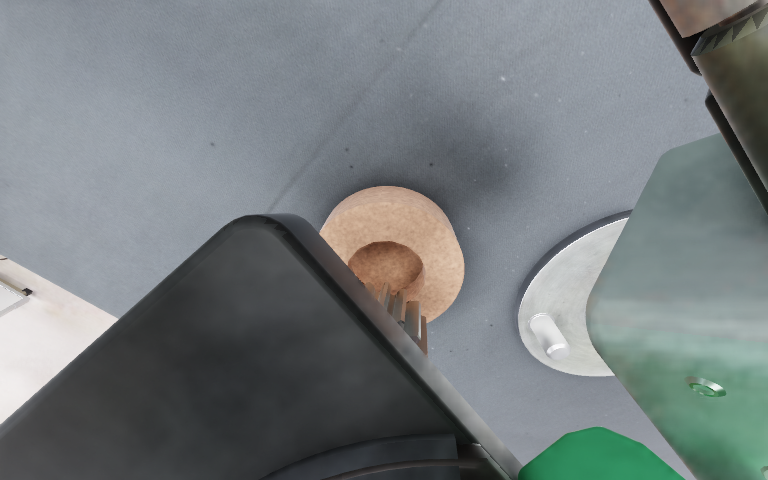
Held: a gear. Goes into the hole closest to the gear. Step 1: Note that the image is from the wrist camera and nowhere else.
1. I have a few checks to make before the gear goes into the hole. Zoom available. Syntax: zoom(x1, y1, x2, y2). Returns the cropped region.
zoom(240, 200, 450, 410)
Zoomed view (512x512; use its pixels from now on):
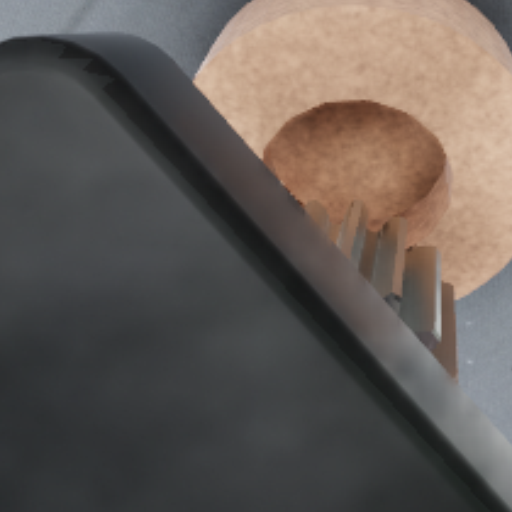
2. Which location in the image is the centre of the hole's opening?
[355, 185]
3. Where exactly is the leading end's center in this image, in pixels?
[343, 297]
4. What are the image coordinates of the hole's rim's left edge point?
[258, 177]
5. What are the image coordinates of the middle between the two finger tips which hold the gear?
[322, 328]
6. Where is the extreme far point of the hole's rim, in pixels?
[349, 259]
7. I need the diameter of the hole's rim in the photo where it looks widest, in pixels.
194 px
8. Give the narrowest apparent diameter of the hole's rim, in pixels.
159 px
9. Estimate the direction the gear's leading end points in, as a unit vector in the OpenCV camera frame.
[0.12, -0.29, 0.95]
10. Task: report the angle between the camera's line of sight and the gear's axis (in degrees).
35 degrees
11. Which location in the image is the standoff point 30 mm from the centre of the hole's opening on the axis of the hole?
[348, 277]
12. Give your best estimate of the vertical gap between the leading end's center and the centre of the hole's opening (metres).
0.0310 m
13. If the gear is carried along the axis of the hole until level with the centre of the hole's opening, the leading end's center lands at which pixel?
[351, 200]
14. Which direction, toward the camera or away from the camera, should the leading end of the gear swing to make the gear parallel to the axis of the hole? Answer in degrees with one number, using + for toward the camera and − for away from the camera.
10
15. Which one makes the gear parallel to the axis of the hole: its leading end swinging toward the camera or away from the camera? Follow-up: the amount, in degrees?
Toward, 10 degrees
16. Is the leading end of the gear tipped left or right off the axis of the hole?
Right
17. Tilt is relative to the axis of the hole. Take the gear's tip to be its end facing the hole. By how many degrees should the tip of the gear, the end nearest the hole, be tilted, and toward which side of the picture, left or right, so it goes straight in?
5° to the left
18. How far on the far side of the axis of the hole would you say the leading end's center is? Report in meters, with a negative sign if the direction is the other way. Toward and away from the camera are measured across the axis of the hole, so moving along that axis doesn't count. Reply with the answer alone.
0.0043
